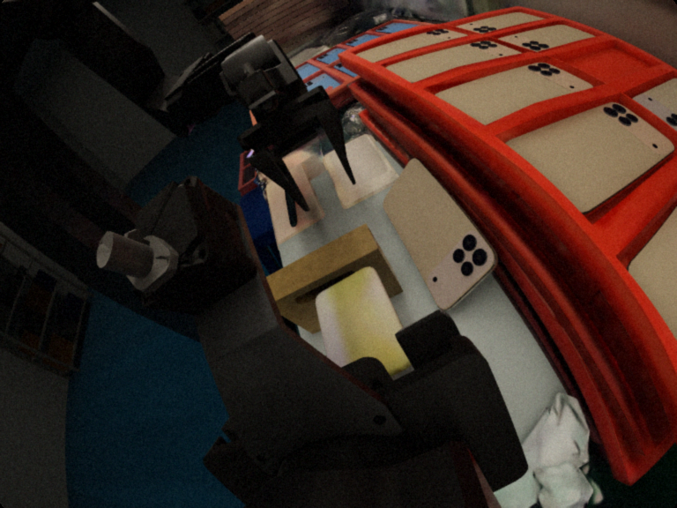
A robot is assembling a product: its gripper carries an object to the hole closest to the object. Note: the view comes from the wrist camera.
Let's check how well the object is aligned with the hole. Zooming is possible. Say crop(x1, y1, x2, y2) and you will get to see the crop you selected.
crop(170, 200, 420, 450)
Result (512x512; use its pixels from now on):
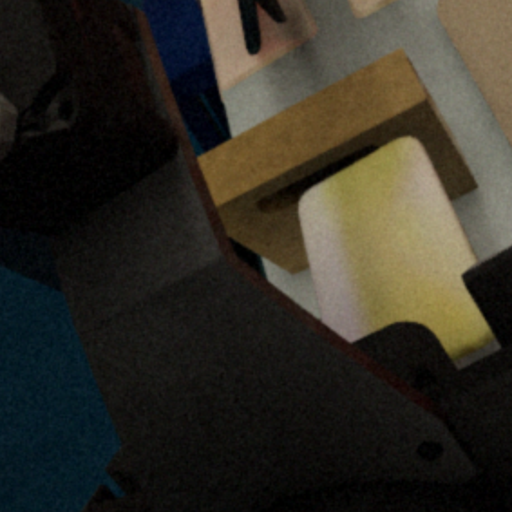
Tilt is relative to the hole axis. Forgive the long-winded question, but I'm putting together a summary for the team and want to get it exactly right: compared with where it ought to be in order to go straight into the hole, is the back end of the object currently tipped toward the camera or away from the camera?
Toward
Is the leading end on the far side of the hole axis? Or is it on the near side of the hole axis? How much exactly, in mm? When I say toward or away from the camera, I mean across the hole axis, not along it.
19.8 mm to the near side
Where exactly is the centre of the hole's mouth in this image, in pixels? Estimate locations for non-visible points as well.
[318, 181]
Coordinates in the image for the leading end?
[356, 167]
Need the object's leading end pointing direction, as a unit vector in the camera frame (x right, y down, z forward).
[-0.21, -0.58, 0.79]
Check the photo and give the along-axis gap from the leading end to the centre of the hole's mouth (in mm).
12.1
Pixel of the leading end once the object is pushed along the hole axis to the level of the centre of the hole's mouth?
[348, 143]
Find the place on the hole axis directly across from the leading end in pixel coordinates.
[325, 204]
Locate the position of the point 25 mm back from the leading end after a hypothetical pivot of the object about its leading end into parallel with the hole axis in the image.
[374, 221]
